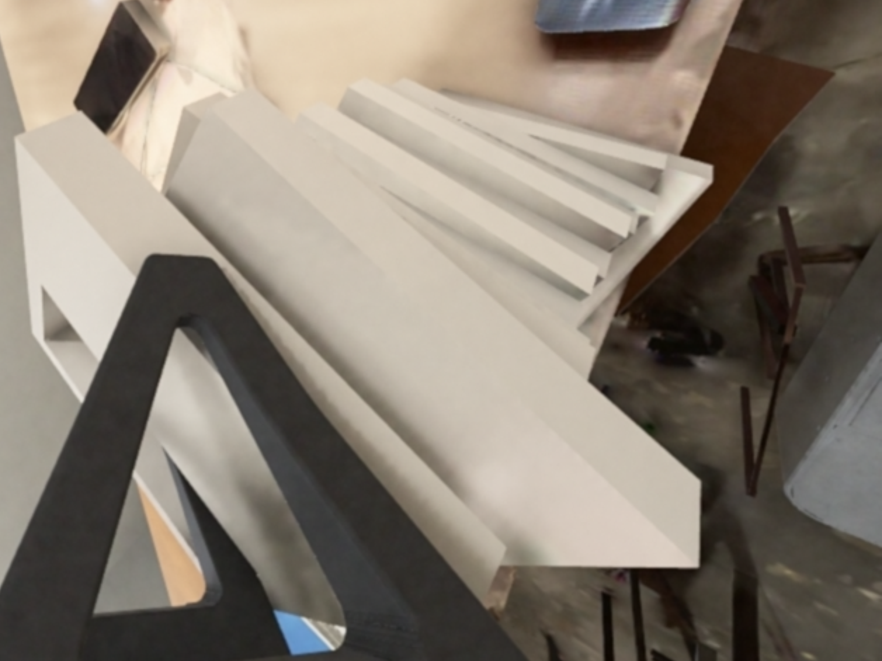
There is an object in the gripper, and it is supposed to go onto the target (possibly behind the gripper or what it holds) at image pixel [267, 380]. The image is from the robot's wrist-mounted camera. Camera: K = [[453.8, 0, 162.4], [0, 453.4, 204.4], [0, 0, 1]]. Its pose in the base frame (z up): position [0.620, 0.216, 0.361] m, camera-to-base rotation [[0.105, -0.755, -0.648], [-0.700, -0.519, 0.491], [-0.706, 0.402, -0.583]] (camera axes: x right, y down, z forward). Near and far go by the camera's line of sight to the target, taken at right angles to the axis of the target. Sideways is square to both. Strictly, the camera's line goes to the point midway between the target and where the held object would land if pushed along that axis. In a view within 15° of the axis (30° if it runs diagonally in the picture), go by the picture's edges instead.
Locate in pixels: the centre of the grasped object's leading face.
(181, 371)
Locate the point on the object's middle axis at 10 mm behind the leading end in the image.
(157, 391)
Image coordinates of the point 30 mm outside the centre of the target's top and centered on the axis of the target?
(202, 452)
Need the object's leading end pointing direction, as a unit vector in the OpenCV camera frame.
[0.74, -0.43, 0.52]
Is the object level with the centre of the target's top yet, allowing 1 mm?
no
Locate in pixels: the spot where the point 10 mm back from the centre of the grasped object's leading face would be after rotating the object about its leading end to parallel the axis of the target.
(158, 391)
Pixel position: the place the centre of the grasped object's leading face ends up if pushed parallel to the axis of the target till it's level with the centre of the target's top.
(212, 343)
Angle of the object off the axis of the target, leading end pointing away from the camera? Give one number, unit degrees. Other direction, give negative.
-4
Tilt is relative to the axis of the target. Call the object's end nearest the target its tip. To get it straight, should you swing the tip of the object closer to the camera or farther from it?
farther
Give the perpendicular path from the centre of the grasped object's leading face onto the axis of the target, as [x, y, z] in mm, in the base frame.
[4.5, -20.9, 0.0]
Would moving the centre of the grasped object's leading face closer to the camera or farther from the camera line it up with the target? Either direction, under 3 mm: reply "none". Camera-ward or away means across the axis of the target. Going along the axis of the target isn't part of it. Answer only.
closer
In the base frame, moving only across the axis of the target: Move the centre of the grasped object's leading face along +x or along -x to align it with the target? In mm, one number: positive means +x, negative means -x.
4
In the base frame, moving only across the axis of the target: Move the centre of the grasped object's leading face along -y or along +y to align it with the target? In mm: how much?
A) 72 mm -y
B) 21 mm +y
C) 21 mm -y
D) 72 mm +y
C
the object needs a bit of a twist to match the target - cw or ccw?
cw
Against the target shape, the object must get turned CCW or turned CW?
CW
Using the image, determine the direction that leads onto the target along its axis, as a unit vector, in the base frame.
[0.00, 0.00, -1.00]
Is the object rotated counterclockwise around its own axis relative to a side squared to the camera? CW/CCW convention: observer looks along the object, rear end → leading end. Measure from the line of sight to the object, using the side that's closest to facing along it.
yes
